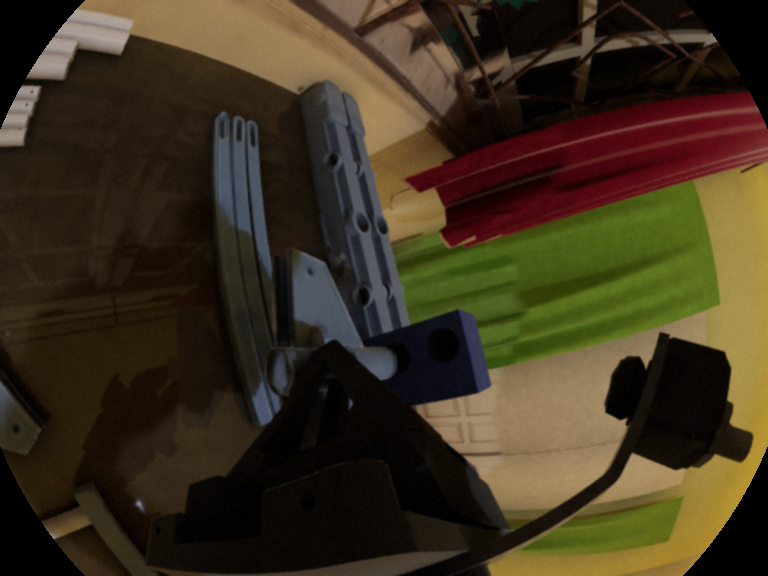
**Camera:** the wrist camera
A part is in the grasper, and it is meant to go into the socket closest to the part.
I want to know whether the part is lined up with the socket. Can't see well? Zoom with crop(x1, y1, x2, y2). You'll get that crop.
crop(320, 310, 420, 410)
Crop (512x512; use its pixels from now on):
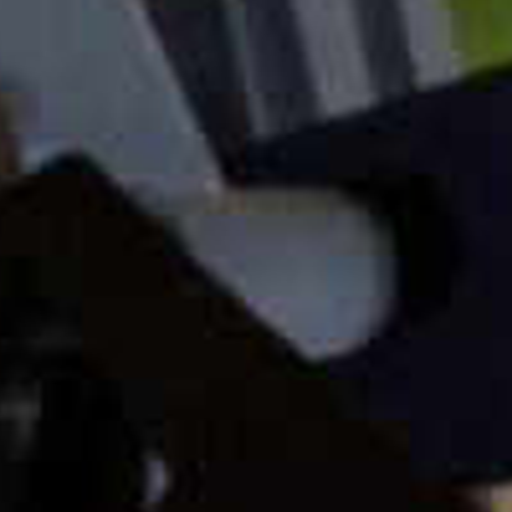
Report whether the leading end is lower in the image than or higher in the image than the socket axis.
Lower
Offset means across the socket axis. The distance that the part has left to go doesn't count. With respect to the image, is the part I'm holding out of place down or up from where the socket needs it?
down
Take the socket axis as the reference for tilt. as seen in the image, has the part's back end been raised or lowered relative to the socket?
it's been lowered.
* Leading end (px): (324, 272)
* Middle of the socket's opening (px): (385, 246)
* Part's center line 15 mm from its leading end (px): (260, 279)
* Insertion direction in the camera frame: [0.55, 0.20, 0.81]
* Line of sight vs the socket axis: 31°
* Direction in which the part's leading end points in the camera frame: [0.54, 0.15, 0.83]
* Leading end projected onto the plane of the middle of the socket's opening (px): (385, 270)
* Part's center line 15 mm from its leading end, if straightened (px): (259, 273)
